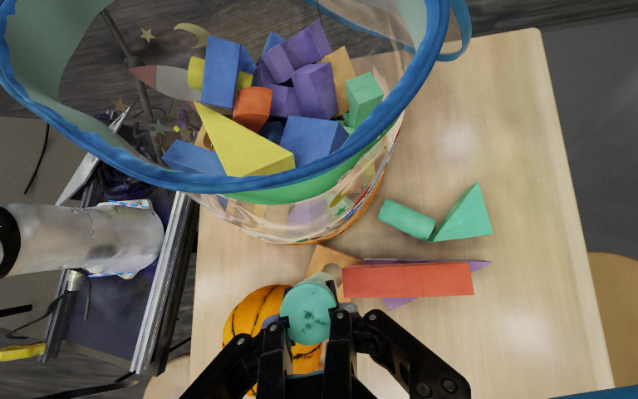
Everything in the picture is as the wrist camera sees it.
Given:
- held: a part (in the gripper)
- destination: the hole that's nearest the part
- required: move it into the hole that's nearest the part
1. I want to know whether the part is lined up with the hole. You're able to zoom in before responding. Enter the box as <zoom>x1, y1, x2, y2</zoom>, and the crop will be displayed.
<zoom>270, 220, 370, 320</zoom>
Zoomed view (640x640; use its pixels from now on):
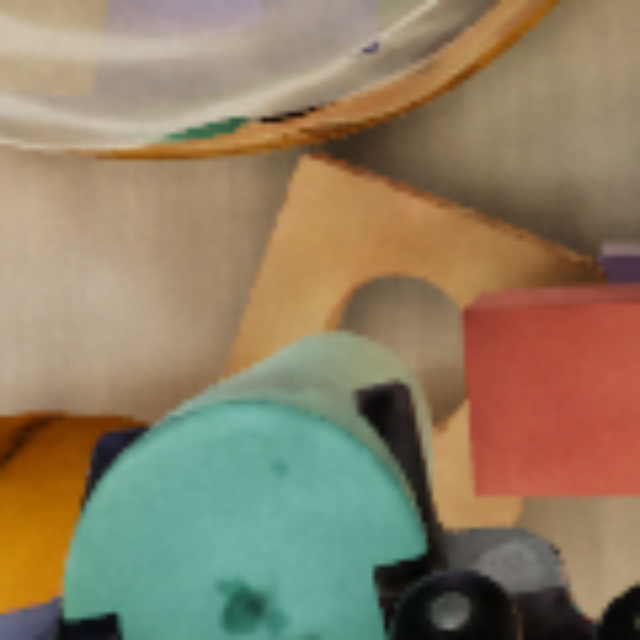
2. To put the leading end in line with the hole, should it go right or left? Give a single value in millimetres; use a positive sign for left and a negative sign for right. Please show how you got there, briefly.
Leading end at (337, 430), hole at (398, 359)
Gap along the axis ≈ 61.7 mm
Pushed straight in, it lands at (387, 381)
Its miss has a component of 11.3 px left
Scale that way ≈ 4.19 px/mm
Offset = 11.3 / 4.19 = 2.7 mm
Answer: -2.7
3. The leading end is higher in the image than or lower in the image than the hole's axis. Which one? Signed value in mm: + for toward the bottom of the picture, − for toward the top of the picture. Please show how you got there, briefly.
Leading end at (337, 430), hole at (398, 359)
Gap along the axis ≈ 61.7 mm
Pushed straight in, it lands at (387, 381)
Its miss has a component of 22.3 px toward the bottom of the picture
Scale that way ≈ 4.41 px/mm
Offset = 22.3 / 4.41 = 5.1 mm
Answer: 5.1
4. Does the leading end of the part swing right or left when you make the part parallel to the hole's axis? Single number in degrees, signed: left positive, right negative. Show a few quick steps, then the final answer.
Leading end at (337, 430)
50 mm back along its center line: (318, 461)
If it were straight, that would be at (280, 486)
The difference has a component of 37.2 px right
At about 5.89 px/mm, that's 37.2 / 5.89 = 6.3 mm
Its back end leans asin(6.3 / 50) = 7° that way, so its leading end points left
Answer: -7
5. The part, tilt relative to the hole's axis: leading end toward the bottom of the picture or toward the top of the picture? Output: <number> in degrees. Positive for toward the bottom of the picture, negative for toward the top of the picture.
5
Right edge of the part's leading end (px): (432, 432)
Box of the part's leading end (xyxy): [244, 332, 431, 531]
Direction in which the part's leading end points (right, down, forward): [0.08, 0.25, 0.96]
